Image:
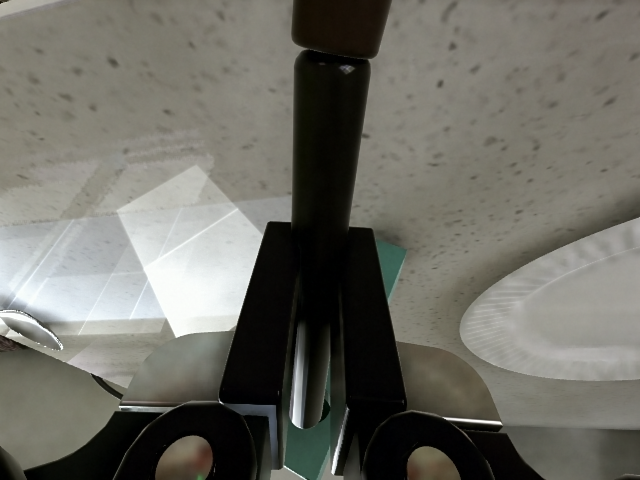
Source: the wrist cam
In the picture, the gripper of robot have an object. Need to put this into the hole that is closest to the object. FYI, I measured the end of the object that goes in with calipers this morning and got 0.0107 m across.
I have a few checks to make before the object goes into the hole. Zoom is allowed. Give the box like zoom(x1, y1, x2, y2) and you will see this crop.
zoom(220, 310, 390, 480)
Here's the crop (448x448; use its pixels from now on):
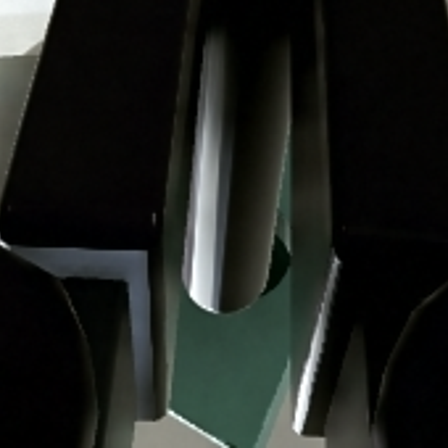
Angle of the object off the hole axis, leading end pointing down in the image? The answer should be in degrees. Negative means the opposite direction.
14
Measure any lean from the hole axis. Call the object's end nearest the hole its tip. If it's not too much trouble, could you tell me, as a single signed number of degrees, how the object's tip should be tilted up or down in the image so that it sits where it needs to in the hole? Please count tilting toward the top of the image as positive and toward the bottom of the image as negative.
+14°
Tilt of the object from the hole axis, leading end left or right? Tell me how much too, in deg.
Left, 5 deg
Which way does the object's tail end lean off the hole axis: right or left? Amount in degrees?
Right, 5 deg
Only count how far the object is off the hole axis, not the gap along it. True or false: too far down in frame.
True
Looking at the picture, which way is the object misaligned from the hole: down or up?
Down
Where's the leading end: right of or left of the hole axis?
Left
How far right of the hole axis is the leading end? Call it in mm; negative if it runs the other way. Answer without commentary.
-1.9
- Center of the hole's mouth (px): (244, 245)
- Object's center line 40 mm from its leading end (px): (238, 75)
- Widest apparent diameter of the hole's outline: 106 px
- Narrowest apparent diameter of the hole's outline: 95 px
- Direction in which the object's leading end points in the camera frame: [-0.06, 0.80, 0.60]
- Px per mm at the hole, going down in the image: 7.8
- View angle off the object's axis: 24 deg
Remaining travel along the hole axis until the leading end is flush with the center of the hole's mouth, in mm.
Can't tell exactly when looking along the axis: probably 8 to 22 mm. A look from the side would settle it.
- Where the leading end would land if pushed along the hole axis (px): (230, 295)
